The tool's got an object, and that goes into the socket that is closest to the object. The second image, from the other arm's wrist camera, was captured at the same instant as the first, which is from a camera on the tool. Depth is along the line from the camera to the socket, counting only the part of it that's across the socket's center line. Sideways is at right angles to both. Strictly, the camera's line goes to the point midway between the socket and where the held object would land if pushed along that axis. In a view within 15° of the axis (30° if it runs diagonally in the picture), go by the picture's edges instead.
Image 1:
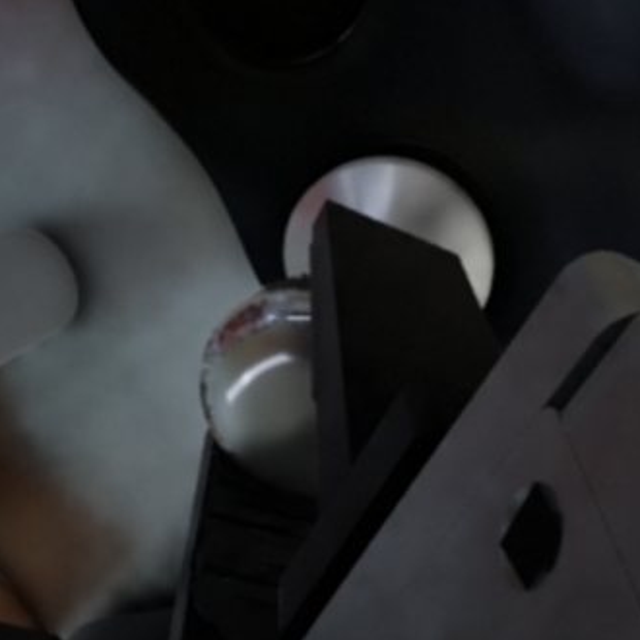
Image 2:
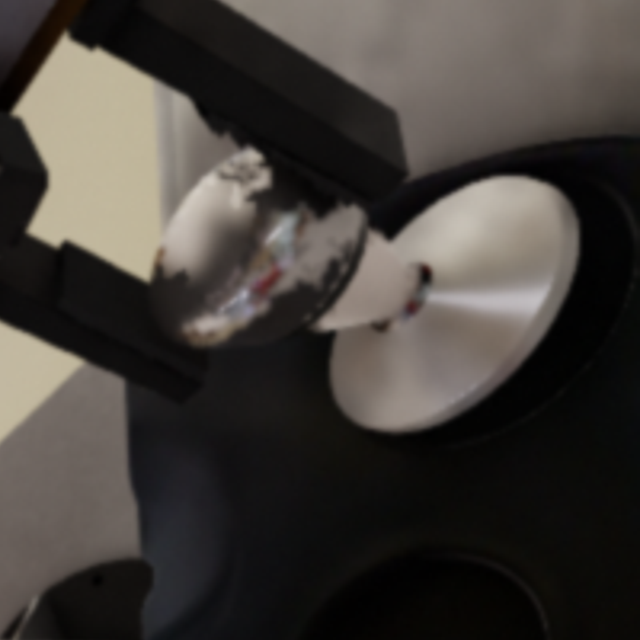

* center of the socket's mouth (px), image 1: (402, 251)
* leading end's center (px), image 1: (389, 258)
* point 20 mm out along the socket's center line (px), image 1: (372, 271)
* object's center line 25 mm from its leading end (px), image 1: (370, 291)
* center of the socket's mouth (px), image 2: (471, 314)
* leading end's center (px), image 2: (452, 312)
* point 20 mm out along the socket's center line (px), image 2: (431, 304)
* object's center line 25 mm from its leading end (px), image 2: (382, 292)
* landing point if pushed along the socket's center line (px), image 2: (470, 316)
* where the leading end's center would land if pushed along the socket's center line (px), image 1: (403, 250)

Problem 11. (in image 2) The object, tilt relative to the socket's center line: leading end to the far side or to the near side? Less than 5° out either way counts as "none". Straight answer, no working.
near side

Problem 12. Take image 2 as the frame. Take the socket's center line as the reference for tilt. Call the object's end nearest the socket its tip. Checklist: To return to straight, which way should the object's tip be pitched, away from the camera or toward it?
The tip should be pitched 14° away from the camera.
